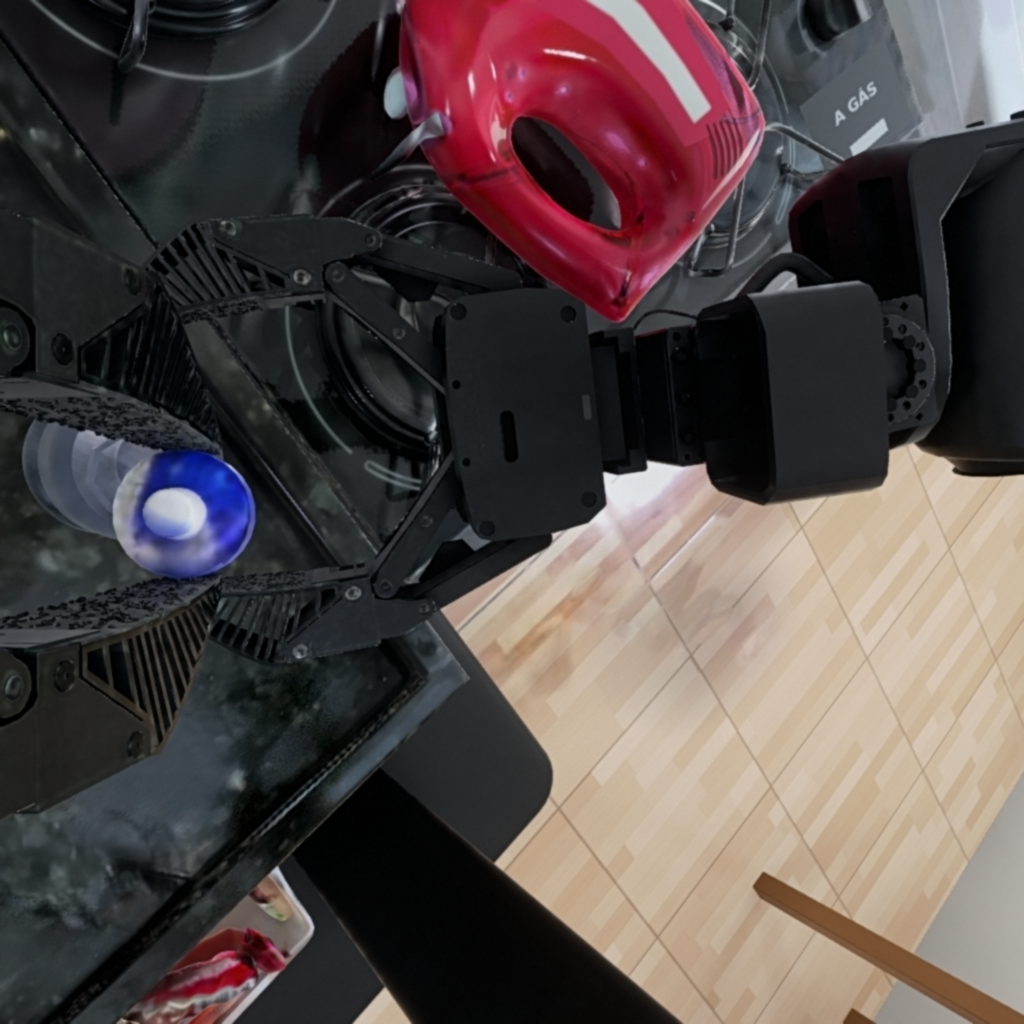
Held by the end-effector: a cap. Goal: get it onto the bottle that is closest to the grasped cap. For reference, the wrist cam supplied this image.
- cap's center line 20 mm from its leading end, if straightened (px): (209, 519)
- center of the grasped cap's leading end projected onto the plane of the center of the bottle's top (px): (169, 506)
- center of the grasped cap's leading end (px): (192, 514)
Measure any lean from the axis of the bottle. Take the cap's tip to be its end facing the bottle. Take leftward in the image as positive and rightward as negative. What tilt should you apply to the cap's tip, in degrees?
19°
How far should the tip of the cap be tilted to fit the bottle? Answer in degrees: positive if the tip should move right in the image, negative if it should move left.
-19°
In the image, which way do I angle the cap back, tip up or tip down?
Tip up
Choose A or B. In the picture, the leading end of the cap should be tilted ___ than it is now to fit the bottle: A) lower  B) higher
B
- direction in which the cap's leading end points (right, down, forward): [-0.21, 0.01, 0.98]
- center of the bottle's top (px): (138, 474)
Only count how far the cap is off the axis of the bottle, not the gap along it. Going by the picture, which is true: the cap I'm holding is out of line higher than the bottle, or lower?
lower
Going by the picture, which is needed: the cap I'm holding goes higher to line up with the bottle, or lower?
higher
